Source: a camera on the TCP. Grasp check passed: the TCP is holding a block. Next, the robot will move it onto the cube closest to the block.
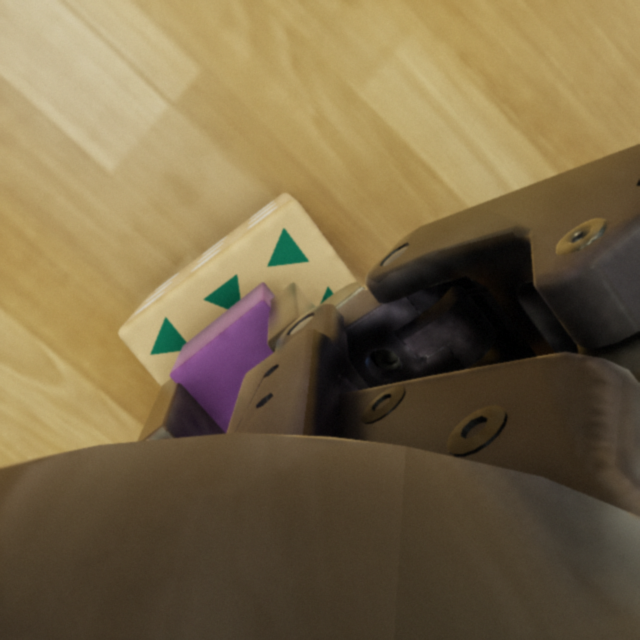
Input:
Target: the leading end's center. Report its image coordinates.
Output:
[256, 354]
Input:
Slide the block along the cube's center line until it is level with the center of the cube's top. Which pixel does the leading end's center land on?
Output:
[256, 353]
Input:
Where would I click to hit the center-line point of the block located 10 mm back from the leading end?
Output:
[256, 365]
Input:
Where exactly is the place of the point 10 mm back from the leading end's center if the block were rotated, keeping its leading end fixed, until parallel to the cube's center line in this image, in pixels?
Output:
[256, 364]
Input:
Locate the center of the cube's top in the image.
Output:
[272, 353]
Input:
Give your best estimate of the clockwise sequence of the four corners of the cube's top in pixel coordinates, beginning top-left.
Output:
[114, 333], [294, 197], [423, 372], [252, 497]
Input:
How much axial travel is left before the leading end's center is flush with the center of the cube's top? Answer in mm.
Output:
Unclear when looking along the axis: probably 0 to 10 mm. A look from the side would settle it.
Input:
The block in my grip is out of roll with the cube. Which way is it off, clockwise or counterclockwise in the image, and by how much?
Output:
Counterclockwise, by 2°.
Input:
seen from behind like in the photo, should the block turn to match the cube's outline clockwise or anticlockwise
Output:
clockwise
